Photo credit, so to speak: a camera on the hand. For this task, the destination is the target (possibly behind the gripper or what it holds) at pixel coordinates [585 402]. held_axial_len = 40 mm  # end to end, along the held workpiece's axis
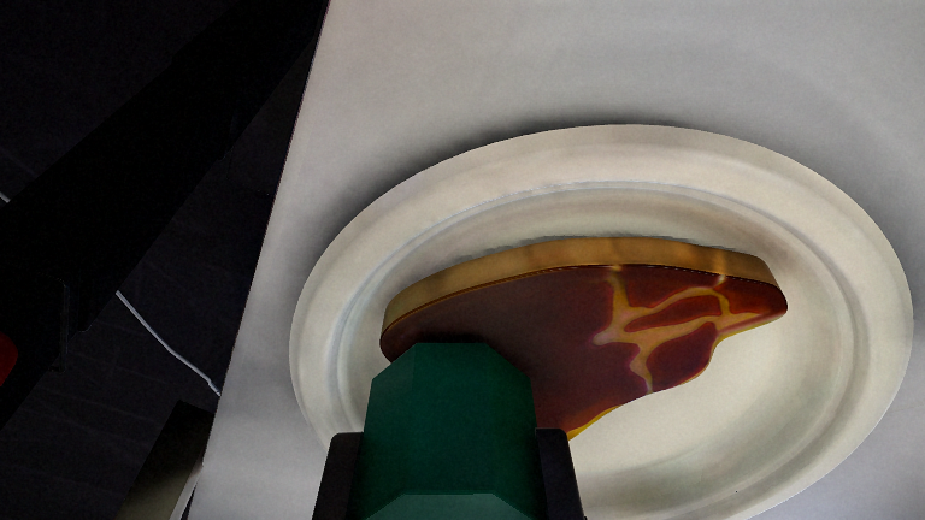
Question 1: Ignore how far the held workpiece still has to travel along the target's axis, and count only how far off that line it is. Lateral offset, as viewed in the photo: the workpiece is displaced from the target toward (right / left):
Left

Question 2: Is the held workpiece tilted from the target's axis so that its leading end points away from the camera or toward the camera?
Away

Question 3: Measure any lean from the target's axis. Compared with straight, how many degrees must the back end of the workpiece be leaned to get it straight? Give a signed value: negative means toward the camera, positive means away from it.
+6°

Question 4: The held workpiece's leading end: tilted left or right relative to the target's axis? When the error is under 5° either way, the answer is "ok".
ok

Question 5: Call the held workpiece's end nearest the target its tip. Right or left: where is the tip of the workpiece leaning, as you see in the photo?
left

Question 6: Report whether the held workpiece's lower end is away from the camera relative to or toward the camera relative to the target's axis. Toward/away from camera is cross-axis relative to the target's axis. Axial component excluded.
Toward

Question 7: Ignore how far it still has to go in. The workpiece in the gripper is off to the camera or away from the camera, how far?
To the camera, 9 mm.

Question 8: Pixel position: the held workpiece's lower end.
[451, 401]

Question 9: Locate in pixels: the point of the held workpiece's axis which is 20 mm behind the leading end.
[450, 468]

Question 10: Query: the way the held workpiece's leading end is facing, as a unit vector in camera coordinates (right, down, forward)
[-0.01, -0.53, 0.85]

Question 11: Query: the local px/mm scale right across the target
4.0

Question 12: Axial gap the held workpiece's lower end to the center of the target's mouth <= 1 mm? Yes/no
No

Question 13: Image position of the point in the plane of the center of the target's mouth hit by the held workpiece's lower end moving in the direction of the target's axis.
[452, 380]

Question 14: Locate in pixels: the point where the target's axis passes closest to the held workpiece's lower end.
[588, 424]

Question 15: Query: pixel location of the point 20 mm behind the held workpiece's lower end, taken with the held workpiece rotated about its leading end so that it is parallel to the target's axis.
[445, 474]
